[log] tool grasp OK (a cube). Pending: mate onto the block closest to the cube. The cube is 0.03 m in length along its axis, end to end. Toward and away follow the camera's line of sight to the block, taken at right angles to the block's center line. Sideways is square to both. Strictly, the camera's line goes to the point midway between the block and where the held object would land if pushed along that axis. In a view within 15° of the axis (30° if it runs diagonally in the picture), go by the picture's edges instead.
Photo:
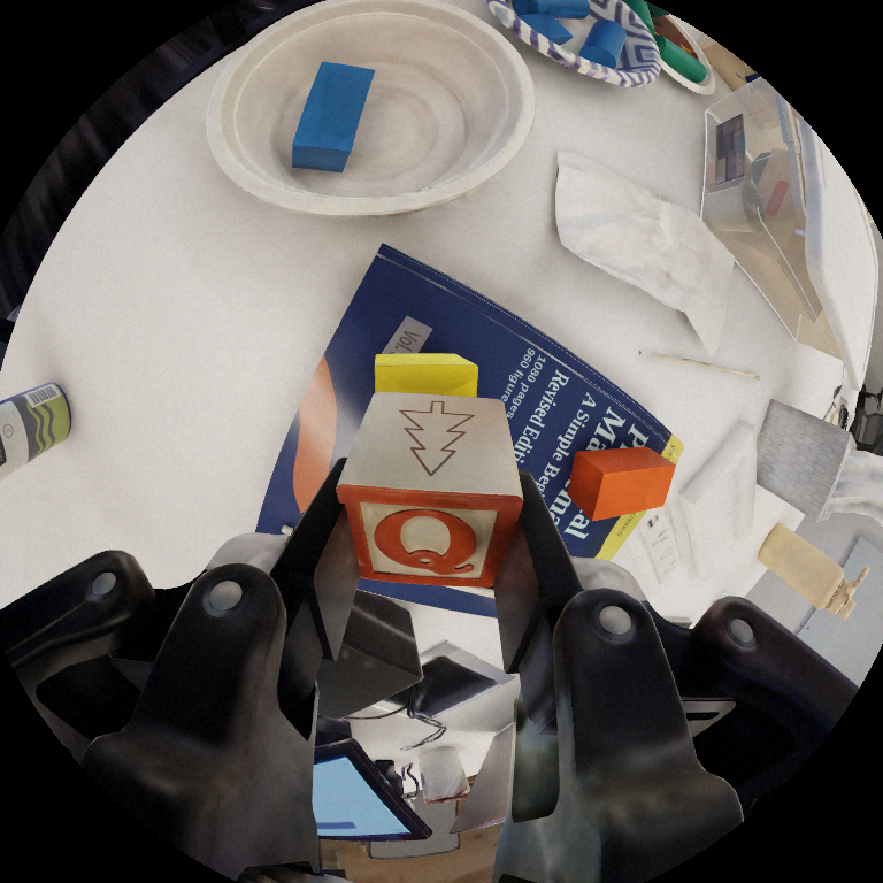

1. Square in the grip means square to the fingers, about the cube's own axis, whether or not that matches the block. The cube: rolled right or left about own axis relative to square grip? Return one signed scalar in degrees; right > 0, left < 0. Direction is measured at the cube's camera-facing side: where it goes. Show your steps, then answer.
Across its leading end, its midline runs from (376, 441) to (495, 449)
Square in the fingers, that would run from (376, 441) to (495, 450)
So it's rolled about 1° left
Answer: -1
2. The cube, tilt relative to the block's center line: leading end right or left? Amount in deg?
Right, 18 degrees
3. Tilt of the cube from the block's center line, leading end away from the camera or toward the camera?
Toward
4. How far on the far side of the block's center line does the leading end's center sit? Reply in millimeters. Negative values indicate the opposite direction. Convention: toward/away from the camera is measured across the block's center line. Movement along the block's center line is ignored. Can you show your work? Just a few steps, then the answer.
Leading end at (435, 445), block at (427, 417)
Gap along the axis ≈ 15.8 mm
Pushed straight on, it lands at (426, 425)
Its miss has a component of 7.2 px away from the camera
Scale that way ≈ 3.24 px/mm
Offset = 7.2 / 3.24 = 2.2 mm
Answer: +2.2
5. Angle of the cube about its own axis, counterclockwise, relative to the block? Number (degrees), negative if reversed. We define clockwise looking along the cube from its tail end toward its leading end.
0
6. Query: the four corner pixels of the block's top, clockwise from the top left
(373, 365), (479, 364), (473, 462), (377, 468)
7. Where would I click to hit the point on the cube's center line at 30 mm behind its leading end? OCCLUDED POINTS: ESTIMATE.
(427, 546)
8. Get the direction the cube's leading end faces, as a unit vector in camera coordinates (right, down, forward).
[0.04, -0.60, 0.80]
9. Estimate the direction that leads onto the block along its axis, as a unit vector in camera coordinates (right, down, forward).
[-0.19, -0.36, 0.92]
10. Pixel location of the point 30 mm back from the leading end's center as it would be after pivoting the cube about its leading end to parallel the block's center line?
(466, 511)
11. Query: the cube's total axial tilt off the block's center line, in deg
20 degrees
